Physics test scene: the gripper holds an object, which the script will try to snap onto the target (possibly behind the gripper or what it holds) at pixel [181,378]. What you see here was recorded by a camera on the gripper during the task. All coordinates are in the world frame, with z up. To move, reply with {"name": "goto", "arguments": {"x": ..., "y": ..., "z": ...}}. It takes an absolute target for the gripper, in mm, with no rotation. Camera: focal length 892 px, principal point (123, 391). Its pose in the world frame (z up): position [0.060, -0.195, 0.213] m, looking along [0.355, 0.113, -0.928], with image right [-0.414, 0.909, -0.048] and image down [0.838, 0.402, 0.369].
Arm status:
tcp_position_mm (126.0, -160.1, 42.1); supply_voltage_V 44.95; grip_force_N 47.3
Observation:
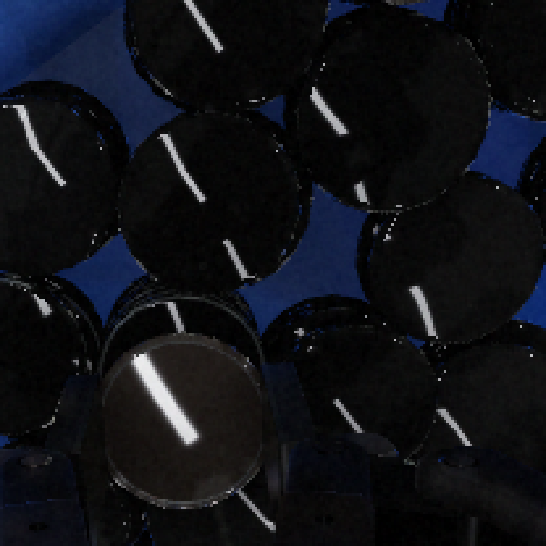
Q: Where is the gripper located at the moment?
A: (126.0, -160.1, 42.1)
